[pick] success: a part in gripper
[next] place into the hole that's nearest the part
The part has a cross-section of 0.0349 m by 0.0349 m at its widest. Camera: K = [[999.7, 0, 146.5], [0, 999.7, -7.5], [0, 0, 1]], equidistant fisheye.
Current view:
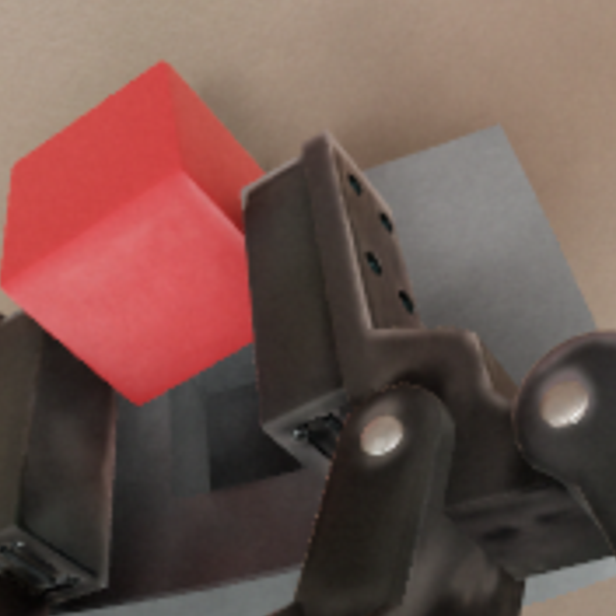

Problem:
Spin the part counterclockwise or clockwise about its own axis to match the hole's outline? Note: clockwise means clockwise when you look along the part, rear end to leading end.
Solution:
Clockwise
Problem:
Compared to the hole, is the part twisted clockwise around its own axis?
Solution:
No
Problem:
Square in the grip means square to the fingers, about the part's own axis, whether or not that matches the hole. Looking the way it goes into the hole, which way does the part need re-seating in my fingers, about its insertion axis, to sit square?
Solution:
Clockwise
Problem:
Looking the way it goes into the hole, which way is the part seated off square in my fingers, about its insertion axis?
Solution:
Counterclockwise
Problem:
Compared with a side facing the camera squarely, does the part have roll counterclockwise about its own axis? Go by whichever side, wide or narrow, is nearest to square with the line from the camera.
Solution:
No
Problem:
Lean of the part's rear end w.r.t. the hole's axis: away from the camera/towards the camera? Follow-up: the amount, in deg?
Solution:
7° away
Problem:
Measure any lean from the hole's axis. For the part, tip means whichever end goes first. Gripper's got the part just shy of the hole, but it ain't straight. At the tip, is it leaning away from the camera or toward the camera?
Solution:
Toward
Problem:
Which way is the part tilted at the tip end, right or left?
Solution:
Right
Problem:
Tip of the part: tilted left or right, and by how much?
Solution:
Right by 15°
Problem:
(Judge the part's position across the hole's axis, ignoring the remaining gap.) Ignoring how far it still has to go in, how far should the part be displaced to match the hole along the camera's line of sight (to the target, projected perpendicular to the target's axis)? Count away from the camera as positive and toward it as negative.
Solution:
-16.5 mm
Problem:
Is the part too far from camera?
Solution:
Yes
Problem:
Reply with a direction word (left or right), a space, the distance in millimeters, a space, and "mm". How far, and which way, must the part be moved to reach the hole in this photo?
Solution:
right 2.6 mm
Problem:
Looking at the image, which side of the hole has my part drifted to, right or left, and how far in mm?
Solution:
Left, 2.6 mm
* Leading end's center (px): (211, 294)
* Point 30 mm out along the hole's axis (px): (217, 267)
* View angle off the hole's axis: 40°
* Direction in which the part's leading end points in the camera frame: [0.61, 0.72, 0.34]
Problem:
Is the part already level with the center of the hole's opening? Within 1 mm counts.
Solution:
No
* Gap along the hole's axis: 9.9 mm
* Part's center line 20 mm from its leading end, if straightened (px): (171, 214)
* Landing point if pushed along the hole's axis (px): (229, 328)
